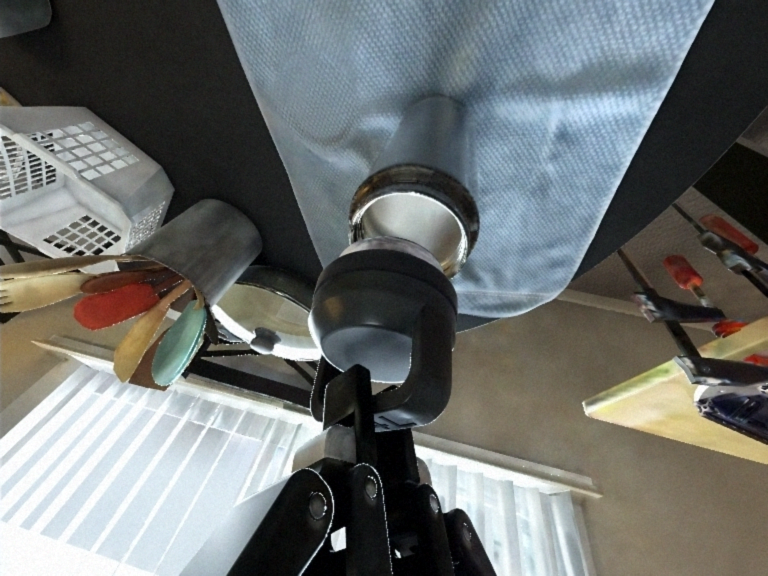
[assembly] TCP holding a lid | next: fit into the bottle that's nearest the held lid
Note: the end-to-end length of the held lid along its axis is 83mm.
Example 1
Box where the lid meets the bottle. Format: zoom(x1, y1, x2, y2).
zoom(220, 130, 530, 440)
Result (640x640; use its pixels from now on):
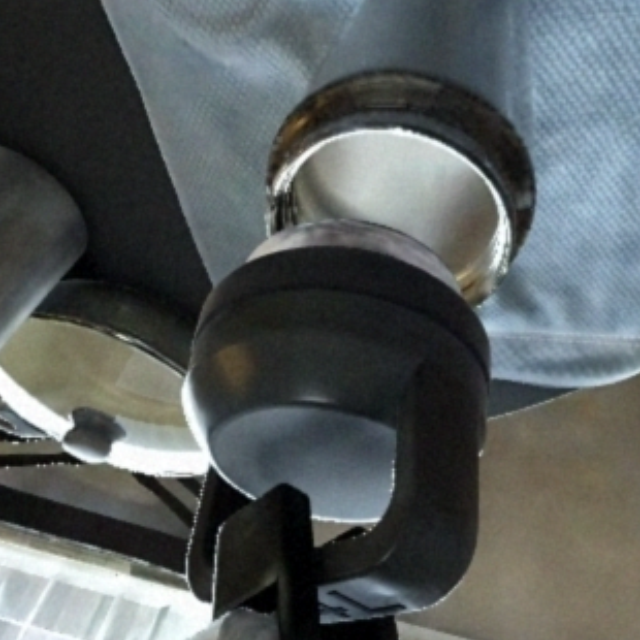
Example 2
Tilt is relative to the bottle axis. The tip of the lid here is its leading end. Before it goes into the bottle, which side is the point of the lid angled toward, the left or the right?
It's angled toward the left.
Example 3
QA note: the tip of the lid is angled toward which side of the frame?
Left
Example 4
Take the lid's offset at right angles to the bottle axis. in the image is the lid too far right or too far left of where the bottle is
too far left
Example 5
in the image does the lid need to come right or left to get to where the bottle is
right
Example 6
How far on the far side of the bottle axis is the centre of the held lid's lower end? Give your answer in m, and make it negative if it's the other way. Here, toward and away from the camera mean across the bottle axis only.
+0.0159
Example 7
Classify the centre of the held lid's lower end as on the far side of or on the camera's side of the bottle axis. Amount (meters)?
Far side, 0.0159 m
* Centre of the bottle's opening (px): (383, 245)
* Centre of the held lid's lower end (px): (348, 312)
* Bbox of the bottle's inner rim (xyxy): [270, 132, 506, 328]
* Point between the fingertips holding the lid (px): (302, 527)
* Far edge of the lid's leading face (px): (331, 378)
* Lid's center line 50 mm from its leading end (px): (325, 462)
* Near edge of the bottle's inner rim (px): (415, 136)
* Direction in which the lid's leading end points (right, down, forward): [0.12, -0.73, 0.67]
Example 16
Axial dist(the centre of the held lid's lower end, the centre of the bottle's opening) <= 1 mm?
No
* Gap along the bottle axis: 0.0150 m
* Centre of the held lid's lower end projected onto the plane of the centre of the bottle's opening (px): (358, 279)
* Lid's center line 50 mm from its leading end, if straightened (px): (306, 458)
